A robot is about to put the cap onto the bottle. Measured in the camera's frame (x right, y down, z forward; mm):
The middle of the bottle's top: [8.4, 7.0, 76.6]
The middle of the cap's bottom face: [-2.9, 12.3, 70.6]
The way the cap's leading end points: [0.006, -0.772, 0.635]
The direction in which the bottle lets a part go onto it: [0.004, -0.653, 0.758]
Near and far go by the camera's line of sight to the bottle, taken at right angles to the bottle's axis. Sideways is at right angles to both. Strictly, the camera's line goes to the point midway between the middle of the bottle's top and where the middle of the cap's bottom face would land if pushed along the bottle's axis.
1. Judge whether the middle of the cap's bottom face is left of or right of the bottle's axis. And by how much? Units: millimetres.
Left, 11 mm
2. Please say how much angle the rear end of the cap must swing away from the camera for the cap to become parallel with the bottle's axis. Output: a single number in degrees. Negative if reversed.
-9.8
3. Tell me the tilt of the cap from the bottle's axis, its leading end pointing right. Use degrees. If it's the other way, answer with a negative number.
0.6
